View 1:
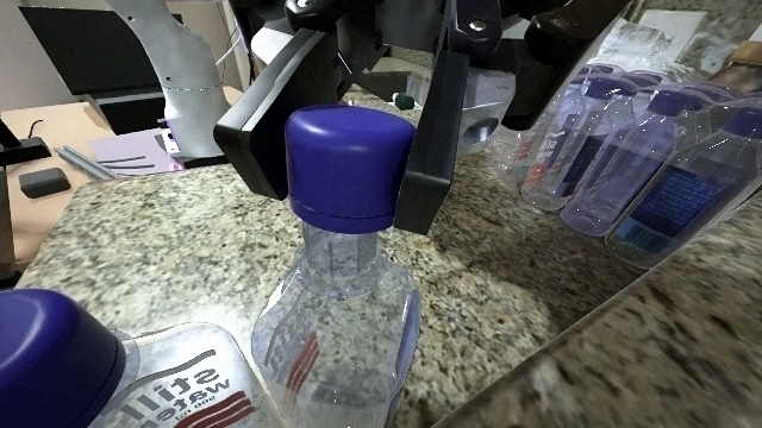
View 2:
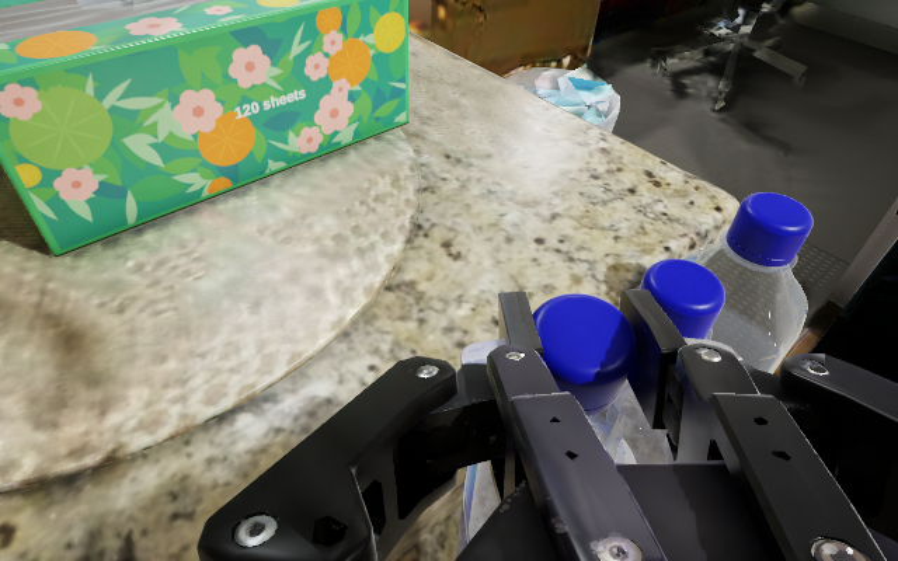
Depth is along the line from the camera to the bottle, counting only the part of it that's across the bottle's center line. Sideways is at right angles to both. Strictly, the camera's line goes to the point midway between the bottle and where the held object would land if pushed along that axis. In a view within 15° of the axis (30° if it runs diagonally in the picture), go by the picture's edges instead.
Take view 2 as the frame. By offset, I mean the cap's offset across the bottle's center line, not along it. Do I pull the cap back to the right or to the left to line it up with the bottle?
right
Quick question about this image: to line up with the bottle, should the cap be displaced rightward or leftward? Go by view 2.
It should be displaced rightward.
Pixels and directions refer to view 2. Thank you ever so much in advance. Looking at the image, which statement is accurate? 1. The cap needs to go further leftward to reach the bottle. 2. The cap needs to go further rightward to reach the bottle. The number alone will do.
2
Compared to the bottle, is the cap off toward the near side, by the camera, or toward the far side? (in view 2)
Toward the far side, 3.9 mm.
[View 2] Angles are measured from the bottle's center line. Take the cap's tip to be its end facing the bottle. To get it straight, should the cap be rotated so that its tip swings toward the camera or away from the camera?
Toward the camera
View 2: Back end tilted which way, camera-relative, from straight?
Toward the camera.
